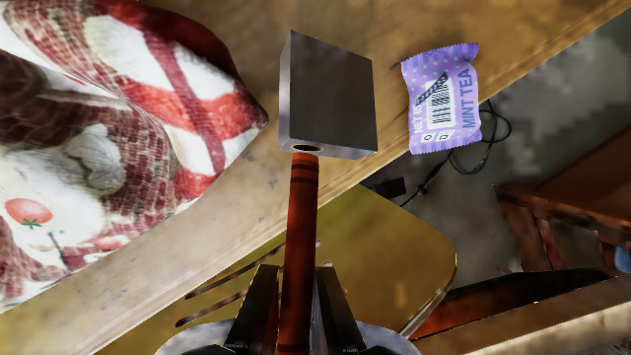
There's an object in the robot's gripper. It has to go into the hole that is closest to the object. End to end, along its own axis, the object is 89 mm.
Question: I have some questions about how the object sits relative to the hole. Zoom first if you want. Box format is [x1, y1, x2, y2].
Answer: [230, 80, 400, 250]
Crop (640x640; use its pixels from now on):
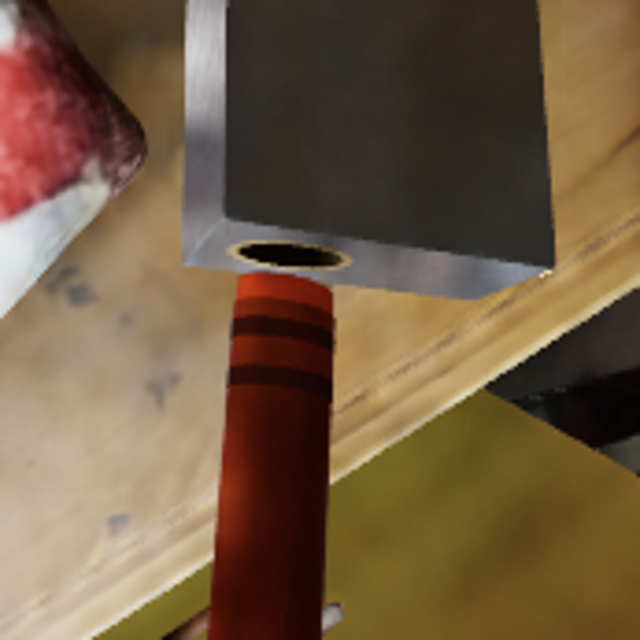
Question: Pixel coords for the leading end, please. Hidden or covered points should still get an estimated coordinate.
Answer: x=287, y=283
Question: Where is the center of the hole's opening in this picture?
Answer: x=291, y=256
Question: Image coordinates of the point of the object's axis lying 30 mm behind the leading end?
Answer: x=270, y=564
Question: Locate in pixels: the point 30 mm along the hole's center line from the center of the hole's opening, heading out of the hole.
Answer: x=292, y=522
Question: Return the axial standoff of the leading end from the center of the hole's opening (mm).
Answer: 4.2 mm
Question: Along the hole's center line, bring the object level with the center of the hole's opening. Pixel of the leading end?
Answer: x=286, y=247
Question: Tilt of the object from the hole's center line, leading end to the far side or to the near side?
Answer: far side
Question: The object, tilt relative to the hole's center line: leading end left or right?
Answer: right
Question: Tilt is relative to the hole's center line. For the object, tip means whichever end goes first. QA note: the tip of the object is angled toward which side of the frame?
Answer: Right
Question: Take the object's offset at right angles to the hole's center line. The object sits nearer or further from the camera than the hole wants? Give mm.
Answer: Nearer, 3.1 mm.
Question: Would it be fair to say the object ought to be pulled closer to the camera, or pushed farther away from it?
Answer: pushed
